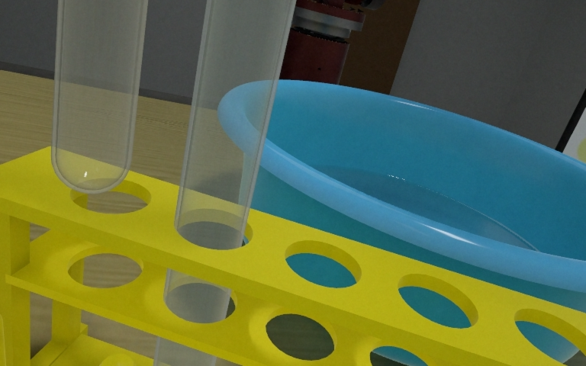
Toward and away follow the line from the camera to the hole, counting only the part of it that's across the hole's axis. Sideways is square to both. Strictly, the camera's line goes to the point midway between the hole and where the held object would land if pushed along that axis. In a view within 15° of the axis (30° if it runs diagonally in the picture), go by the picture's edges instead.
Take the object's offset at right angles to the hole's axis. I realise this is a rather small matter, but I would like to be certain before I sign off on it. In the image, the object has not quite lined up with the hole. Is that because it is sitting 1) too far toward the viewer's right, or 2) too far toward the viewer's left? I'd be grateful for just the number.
2
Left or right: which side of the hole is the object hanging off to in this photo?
left
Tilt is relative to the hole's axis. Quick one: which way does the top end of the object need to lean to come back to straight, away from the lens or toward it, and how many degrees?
Toward the lens, 6°
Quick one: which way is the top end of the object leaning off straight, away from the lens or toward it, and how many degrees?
Away from the lens, 6°
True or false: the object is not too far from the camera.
True
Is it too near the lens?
Yes
